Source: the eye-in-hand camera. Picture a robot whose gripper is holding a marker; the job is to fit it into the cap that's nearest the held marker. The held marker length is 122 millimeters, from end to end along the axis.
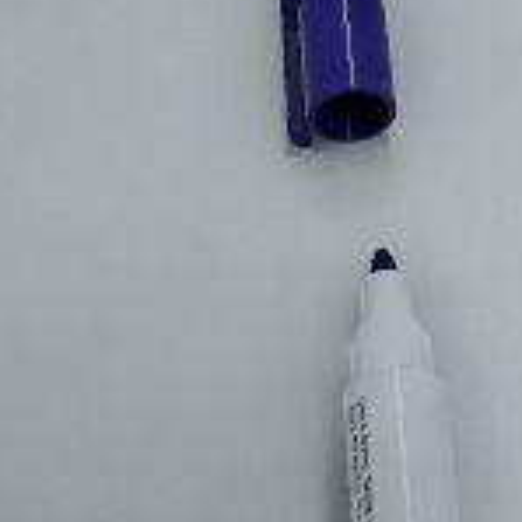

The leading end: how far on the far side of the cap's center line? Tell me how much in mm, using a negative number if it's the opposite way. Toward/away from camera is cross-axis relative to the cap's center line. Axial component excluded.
-3.3
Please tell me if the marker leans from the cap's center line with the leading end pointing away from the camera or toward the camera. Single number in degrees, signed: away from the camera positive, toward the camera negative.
+12
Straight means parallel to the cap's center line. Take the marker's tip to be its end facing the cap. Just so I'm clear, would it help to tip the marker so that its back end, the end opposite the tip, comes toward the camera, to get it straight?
No
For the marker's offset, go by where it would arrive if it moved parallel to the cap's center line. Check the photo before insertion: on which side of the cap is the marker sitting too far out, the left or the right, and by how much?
The right, 2.7 mm
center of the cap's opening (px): (351, 116)
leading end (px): (381, 249)
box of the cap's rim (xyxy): [313, 92, 389, 139]
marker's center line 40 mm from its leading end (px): (399, 460)
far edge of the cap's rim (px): (354, 139)
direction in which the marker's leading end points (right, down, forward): [-0.03, -0.87, 0.49]
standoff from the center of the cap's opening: 28.0 mm
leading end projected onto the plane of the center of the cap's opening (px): (366, 102)
